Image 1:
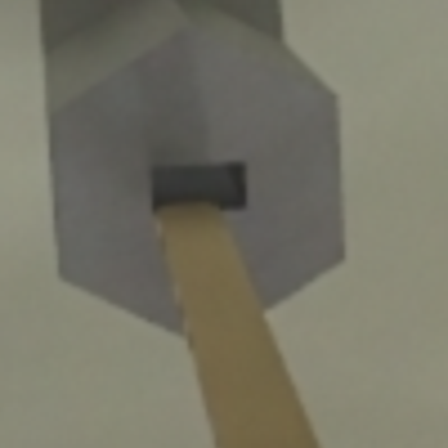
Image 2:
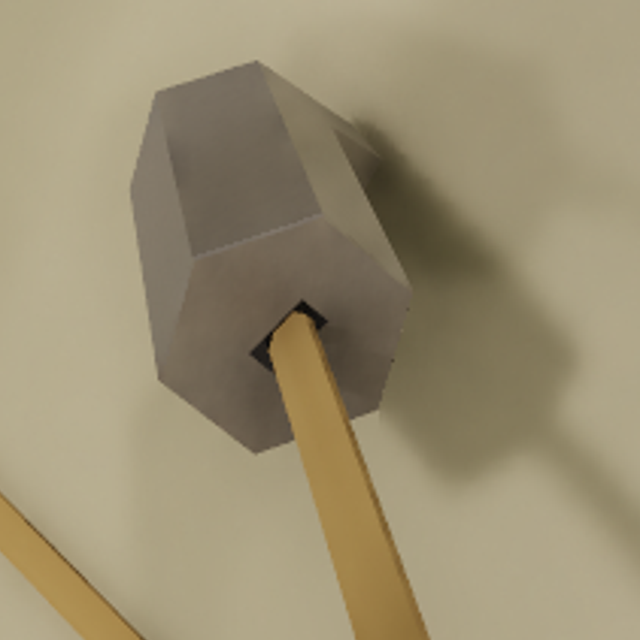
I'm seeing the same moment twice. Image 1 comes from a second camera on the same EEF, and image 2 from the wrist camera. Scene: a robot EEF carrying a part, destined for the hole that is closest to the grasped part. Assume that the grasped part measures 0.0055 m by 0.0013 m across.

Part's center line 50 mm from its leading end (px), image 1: (220, 311)
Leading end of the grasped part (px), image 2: (287, 325)
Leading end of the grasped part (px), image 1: (186, 211)
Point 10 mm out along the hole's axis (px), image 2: (303, 383)
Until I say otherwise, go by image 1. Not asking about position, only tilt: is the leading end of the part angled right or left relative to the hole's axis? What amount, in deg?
0°
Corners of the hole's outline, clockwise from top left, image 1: (150, 167), (244, 161), (247, 208), (152, 214)
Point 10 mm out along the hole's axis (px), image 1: (205, 203)
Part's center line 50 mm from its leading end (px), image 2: (385, 620)
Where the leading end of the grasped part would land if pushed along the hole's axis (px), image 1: (185, 208)
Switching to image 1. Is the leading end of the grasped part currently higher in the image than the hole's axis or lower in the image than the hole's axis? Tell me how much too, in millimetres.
Lower, 2 mm
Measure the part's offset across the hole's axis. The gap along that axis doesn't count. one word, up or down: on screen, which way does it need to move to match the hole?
up
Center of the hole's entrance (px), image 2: (288, 337)
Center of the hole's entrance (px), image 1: (198, 188)
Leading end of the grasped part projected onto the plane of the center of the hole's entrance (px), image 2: (285, 319)
